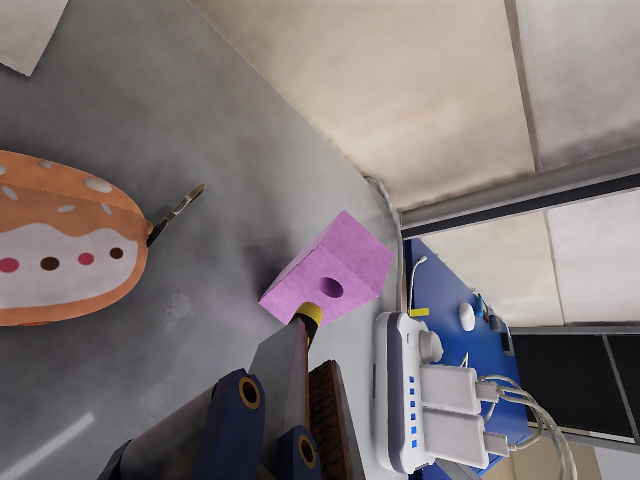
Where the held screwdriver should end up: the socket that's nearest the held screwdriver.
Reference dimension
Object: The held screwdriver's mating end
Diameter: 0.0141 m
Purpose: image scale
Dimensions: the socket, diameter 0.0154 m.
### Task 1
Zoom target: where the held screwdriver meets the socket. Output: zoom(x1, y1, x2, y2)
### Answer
zoom(280, 240, 380, 340)
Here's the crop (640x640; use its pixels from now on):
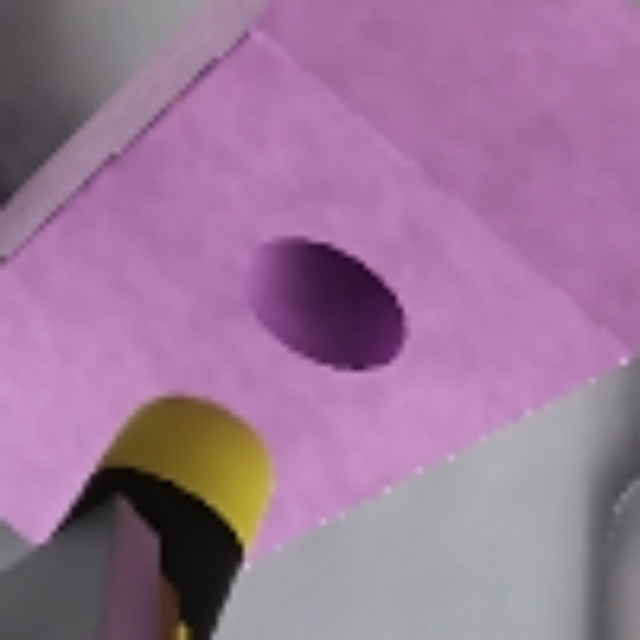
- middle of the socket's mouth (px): (322, 305)
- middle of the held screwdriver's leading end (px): (216, 424)
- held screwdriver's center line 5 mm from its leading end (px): (189, 474)
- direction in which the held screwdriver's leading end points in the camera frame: [0.41, -0.66, 0.63]
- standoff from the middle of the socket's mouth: 14.2 mm
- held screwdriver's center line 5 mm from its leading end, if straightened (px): (190, 471)
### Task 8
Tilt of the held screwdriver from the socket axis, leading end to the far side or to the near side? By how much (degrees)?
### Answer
near side, 7°
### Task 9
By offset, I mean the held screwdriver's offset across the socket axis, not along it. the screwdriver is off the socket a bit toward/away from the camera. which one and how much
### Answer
away, 2.2 mm
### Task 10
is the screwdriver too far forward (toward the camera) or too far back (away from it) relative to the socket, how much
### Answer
too far back, 2.2 mm
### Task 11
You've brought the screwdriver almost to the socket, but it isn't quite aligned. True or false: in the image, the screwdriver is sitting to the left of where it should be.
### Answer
True
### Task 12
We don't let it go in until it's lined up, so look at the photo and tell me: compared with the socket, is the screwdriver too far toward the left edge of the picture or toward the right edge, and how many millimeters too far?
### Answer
Toward the left edge, 2.9 mm
